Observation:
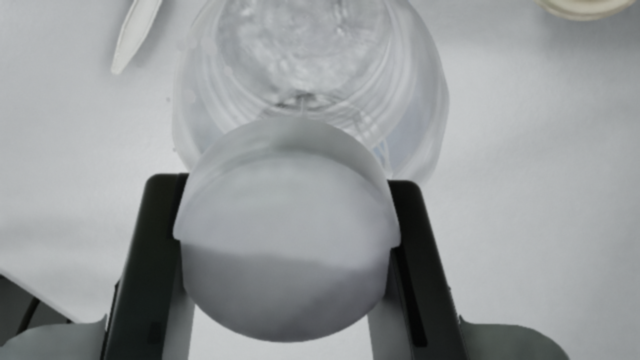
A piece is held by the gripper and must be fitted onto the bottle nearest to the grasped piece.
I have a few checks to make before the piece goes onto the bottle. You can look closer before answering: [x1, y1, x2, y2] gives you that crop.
[130, 0, 470, 340]
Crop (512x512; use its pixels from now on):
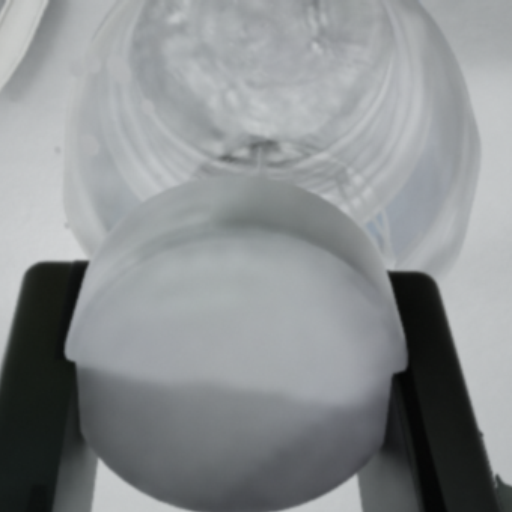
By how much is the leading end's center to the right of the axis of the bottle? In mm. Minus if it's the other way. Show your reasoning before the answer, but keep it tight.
Leading end at [237, 315], bottle at [281, 278]
Gap along the axis ≈ 9.9 mm
Pushed straight on, it lands at [238, 279]
Its miss has a component of 42.7 px to the left
Scale that way ≈ 9.67 px/mm
Offset = 42.7 / 9.67 = 4.4 mm
Final answer: -4.4
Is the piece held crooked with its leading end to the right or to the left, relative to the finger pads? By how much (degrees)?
1° right
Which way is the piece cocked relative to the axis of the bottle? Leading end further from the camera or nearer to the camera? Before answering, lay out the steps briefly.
Leading end at [237, 315]
10 mm back along its center line: [236, 372]
If it were straight, that would be at [236, 360]
The difference has a component of 12.7 px further from the camera
At about 10.52 px/mm, that's 12.7 / 10.52 = 1.2 mm
Its tail end leans asin(1.2 / 10) = 7° that way, so its leading end points nearer to the camera
Final answer: nearer
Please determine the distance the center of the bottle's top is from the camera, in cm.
11.2 cm
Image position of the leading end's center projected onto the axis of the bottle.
[283, 315]
